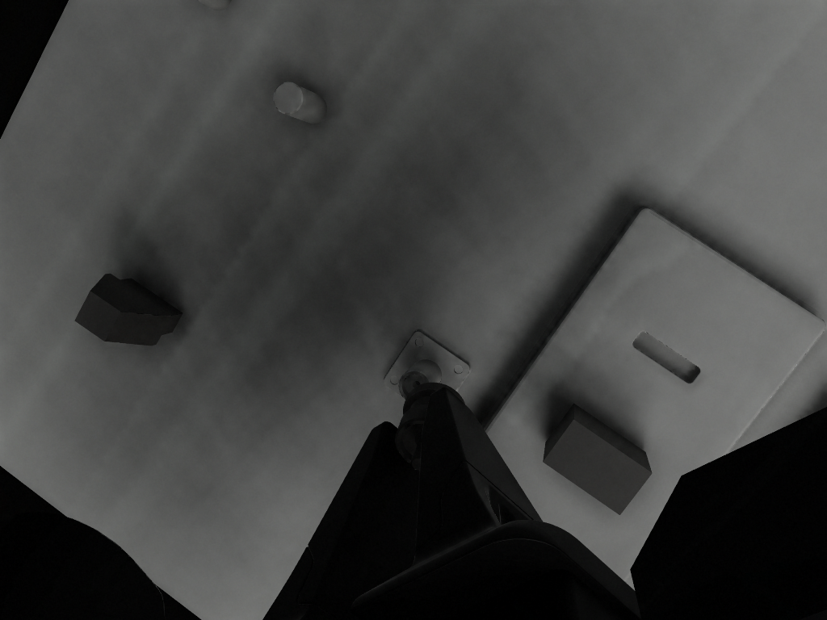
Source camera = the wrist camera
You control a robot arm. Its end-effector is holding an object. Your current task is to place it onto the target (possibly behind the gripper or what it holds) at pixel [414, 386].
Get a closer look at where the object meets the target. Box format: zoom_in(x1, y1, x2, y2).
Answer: zoom_in(380, 350, 530, 500)
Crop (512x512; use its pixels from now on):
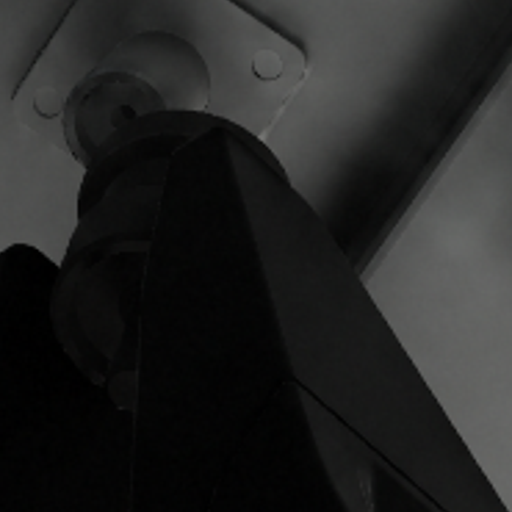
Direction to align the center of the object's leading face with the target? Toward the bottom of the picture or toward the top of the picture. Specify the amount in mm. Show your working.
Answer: Leading end at (189, 197), target at (117, 124)
Gap along the axis ≈ 5.4 mm
Pushed straight on, it lands at (203, 179)
Its miss has a component of 51.1 px toward the bottom of the picture
Scale that way ≈ 13.77 px/mm
Offset = 51.1 / 13.77 = 3.7 mm
So: Up, 3.7 mm
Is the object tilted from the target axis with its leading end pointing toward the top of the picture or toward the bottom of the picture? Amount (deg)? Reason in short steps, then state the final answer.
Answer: Leading end at (189, 197)
20 mm back along its center line: (138, 370)
If it were straight, that would be at (133, 274)
The difference has a component of 100.8 px toward the bottom of the picture
At about 15.67 px/mm, that's 100.8 / 15.67 = 6.4 mm
Its tail end leans asin(6.4 / 20) = 19° that way, so its leading end points toward the top of the picture
So: Up, 19°
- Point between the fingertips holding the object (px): (148, 243)
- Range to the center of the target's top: 19.1 cm
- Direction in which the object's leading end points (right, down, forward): [0.19, -0.43, 0.88]
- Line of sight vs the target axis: 17°
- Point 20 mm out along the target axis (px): (54, 190)
